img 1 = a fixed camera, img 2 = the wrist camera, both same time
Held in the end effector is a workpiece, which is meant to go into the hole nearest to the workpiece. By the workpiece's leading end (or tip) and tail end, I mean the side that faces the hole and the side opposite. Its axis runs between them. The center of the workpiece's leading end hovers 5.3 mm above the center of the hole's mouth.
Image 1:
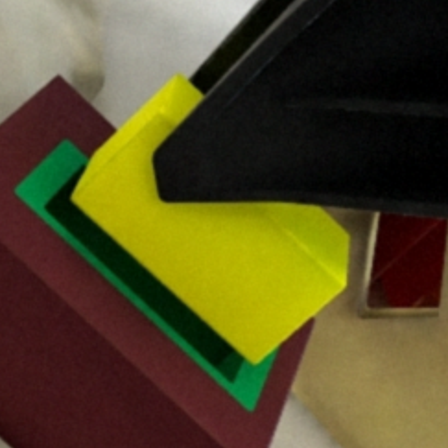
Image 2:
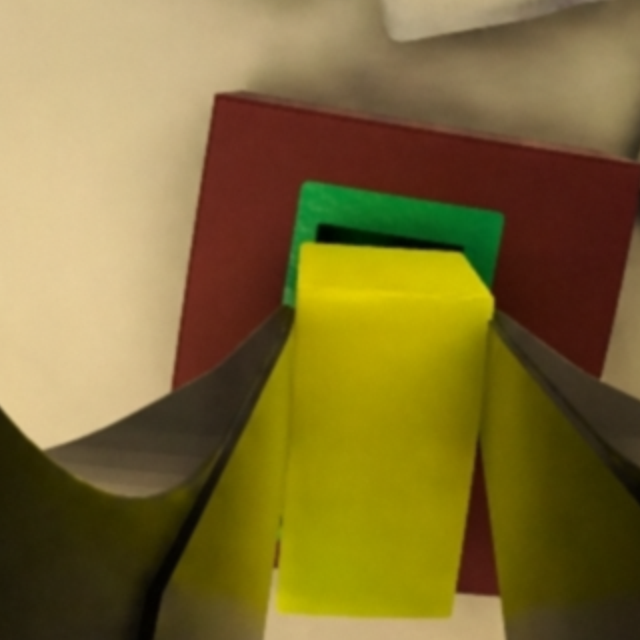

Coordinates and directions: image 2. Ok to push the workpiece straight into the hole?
No. Tilt the workpiece's tail end 3° left, pivoting on its leading end. Twist it 5° clockwise, as seen from its tail end. Then push it straight in.
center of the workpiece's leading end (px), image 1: [171, 259]
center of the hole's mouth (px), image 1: [155, 271]
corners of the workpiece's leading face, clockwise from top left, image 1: [92, 154], [264, 312], [253, 368], [67, 199]
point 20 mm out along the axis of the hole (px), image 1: [211, 218]
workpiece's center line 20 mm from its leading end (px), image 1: [229, 206]
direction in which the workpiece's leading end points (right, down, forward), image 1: [-0.72, 0.64, 0.27]
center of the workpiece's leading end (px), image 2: [369, 397]
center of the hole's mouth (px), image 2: [370, 385]
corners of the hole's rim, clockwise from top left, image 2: [316, 222], [478, 248], [419, 529], [268, 506]
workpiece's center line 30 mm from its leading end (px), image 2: [380, 468]
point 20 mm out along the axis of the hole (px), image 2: [370, 424]
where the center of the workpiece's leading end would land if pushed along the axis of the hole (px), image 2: [368, 387]
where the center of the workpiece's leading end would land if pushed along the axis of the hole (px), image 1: [157, 272]
